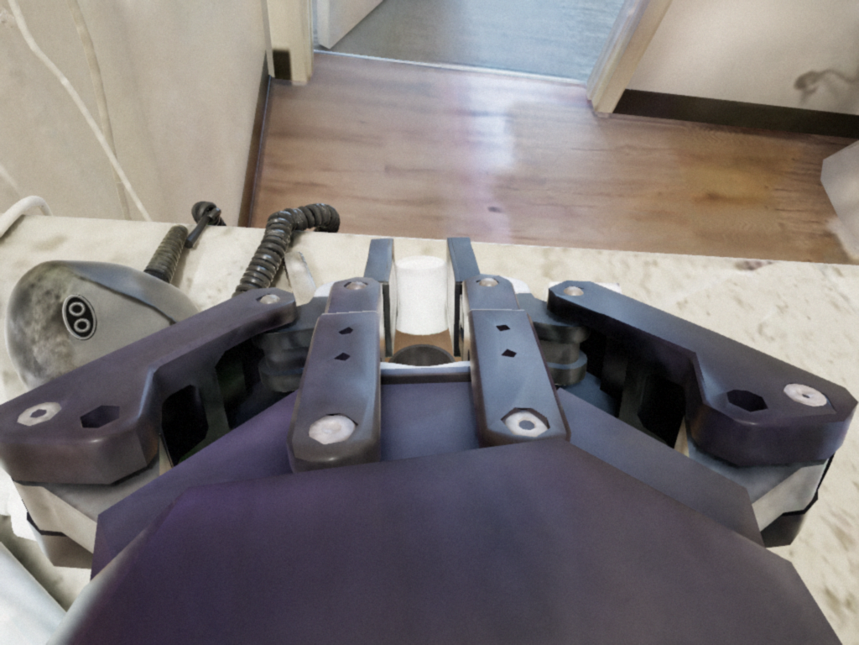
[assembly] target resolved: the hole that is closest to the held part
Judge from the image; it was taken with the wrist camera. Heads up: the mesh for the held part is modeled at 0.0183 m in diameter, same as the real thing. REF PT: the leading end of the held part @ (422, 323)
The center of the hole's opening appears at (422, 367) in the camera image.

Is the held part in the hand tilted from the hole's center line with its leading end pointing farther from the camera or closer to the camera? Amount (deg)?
Closer, 16°

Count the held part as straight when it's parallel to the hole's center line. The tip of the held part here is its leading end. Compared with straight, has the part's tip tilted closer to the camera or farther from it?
Closer to the camera.

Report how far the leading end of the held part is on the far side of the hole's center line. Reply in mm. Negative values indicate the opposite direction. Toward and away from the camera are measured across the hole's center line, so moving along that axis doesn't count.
0

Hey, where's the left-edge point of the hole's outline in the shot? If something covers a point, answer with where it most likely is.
(391, 367)

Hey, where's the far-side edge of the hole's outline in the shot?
(421, 346)

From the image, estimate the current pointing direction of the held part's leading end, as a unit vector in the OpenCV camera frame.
[0.02, 0.92, 0.40]

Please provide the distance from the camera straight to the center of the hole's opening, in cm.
17.6 cm

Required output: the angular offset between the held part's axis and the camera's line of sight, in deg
66°

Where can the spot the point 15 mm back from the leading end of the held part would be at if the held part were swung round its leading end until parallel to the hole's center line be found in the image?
(421, 283)

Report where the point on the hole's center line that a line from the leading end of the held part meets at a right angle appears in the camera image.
(421, 324)

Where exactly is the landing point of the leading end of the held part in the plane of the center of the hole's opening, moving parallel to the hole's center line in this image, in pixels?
(423, 366)
